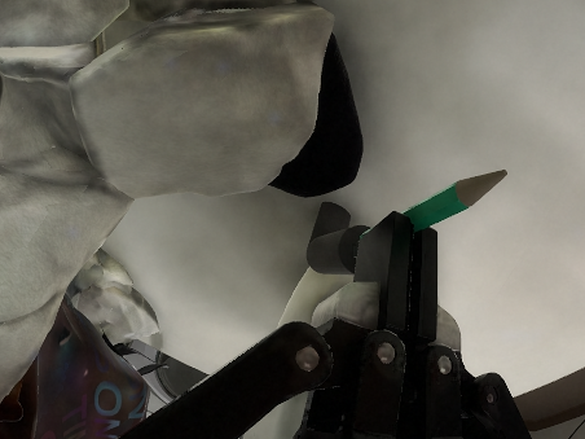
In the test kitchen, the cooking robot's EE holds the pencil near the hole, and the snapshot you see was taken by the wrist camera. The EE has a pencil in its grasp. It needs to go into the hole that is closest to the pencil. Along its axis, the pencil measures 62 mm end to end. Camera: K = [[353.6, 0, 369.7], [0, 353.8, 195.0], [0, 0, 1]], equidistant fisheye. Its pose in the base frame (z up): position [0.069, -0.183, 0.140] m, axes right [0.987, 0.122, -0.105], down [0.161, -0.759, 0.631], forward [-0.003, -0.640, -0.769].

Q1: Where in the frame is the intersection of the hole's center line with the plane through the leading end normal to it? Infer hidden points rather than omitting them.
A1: (371, 248)

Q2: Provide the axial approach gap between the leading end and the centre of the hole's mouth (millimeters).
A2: 8.1 mm

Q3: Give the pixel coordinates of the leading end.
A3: (368, 241)

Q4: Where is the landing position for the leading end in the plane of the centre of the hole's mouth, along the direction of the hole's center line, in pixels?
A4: (360, 243)

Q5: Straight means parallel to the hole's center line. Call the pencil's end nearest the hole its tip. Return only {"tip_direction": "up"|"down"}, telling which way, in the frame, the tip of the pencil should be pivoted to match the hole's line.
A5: {"tip_direction": "up"}

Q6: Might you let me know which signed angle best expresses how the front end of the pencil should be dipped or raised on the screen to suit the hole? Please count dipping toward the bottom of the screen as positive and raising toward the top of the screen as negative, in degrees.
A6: -9.5°

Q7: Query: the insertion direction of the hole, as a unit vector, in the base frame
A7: [-0.38, -0.77, -0.52]

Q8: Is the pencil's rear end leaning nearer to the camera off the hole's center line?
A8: No

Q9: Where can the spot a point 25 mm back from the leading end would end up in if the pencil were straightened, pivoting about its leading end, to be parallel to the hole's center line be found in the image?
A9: (402, 235)

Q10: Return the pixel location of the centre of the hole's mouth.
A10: (362, 250)

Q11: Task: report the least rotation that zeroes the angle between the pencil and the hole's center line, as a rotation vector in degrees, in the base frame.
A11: [12, -8, 3]
